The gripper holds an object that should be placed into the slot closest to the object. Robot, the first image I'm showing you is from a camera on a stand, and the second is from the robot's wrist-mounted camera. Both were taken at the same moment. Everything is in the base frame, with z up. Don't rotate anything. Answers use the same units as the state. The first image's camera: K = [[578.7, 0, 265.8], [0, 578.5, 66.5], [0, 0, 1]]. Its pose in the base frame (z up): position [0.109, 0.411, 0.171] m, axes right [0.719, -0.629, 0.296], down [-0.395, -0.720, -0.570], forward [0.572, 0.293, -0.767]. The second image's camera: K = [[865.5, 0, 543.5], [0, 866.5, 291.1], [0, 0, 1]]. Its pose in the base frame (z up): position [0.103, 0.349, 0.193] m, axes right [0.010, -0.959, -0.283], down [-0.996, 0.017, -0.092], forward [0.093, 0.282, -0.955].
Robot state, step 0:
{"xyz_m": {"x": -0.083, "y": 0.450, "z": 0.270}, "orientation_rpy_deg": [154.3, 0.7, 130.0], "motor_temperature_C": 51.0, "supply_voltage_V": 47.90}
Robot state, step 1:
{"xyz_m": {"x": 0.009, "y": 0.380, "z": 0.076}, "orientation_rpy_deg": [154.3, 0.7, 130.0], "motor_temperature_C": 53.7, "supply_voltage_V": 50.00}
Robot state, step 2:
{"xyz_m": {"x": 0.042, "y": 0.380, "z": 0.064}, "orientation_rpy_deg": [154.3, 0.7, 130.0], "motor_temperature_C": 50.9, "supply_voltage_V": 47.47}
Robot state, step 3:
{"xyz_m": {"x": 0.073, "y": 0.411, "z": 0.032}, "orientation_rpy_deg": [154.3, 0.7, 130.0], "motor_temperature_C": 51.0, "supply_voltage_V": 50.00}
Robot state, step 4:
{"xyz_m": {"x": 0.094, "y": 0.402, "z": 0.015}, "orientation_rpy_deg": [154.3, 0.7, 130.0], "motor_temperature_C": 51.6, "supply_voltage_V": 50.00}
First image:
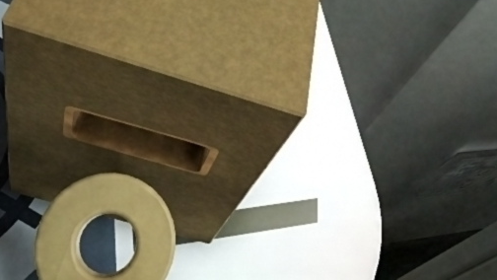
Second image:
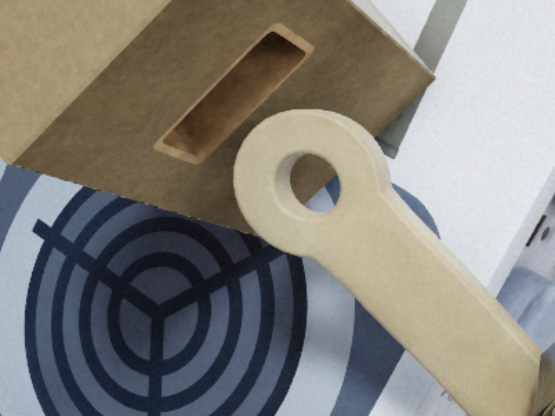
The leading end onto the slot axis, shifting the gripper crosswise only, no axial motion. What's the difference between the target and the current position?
{"x": 0.000, "y": 0.000, "z": 0.001}
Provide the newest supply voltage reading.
50.00 V
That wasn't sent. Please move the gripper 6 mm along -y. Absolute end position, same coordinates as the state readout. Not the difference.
{"x": 0.094, "y": 0.396, "z": 0.015}
